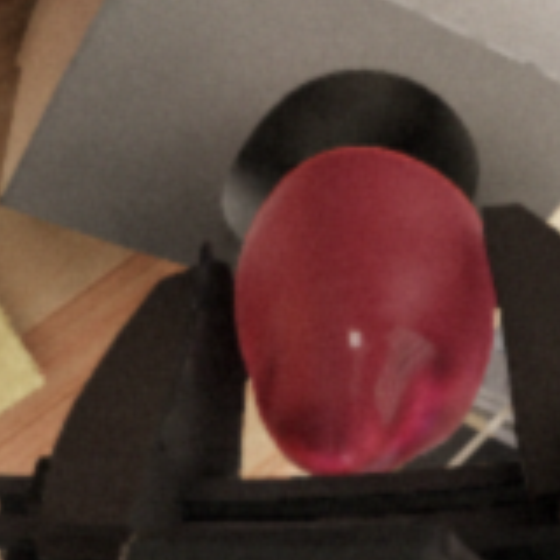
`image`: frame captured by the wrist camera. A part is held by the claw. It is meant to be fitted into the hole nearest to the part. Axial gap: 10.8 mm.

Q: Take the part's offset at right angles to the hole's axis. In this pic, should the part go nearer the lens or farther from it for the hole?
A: Nearer

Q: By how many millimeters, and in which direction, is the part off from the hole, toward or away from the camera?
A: 6.1 mm away from the camera

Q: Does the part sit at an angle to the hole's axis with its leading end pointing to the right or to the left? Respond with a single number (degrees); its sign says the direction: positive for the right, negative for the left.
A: 11

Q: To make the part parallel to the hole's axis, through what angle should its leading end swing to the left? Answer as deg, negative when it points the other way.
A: 11

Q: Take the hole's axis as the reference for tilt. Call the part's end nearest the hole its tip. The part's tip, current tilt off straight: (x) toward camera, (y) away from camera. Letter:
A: y

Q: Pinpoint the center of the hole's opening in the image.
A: (353, 179)

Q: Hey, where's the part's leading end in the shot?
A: (366, 251)

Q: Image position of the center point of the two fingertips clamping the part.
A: (362, 290)

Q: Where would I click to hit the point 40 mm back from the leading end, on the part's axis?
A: (358, 459)

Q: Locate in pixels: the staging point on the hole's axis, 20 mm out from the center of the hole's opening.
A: (374, 270)

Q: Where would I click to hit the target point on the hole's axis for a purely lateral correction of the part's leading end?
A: (364, 226)

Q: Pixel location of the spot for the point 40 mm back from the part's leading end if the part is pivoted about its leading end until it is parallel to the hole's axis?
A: (419, 467)

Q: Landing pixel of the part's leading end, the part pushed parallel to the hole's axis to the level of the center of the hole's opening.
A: (355, 204)

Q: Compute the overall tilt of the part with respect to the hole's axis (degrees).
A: 13 deg
